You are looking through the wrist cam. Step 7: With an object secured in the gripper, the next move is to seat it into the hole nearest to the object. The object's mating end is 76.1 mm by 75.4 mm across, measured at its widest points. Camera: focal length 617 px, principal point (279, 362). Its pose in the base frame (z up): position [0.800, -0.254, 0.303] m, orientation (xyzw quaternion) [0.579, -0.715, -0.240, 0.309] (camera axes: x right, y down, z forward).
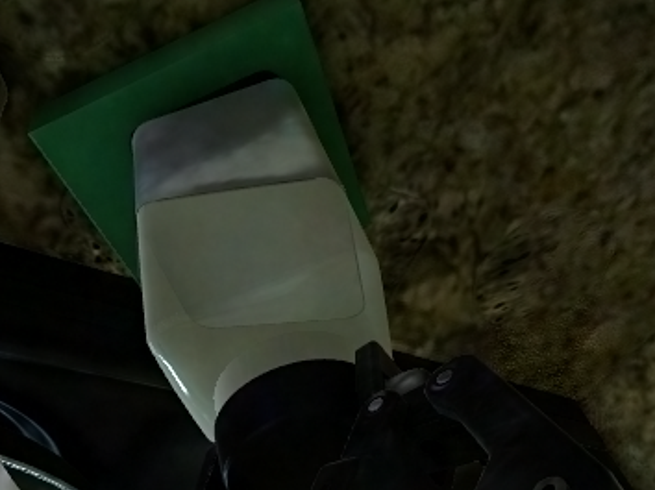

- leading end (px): (231, 170)
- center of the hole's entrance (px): (230, 172)
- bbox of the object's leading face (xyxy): [126, 71, 319, 251]
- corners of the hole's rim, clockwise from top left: (117, 136), (275, 62), (328, 203), (194, 260)
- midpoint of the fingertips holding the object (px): (306, 407)
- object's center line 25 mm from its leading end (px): (239, 200)
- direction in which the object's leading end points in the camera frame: [-0.20, -0.73, 0.65]
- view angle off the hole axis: 28 degrees
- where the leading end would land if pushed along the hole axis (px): (229, 163)
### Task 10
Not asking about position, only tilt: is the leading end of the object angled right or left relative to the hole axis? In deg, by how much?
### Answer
2 degrees left
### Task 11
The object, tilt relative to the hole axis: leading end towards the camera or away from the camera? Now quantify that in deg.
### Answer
3 degrees towards
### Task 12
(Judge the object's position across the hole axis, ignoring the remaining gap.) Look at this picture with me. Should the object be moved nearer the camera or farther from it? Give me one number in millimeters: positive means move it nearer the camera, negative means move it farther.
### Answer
-4.6 mm
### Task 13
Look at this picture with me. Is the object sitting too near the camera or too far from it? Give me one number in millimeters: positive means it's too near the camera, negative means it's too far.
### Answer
+4.6 mm
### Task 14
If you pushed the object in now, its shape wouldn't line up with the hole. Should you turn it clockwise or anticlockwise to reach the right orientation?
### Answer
Turn it anticlockwise.
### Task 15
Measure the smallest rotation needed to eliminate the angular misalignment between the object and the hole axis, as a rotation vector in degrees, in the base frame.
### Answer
[-2, 3, 0]
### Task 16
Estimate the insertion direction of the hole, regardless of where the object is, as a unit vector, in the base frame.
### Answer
[0.00, 0.00, -1.00]
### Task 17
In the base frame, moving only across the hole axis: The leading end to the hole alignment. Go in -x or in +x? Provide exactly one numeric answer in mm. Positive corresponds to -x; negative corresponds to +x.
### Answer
4.6
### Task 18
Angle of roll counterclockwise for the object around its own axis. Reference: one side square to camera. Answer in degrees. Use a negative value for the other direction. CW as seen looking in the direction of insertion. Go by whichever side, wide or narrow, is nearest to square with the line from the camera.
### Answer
3
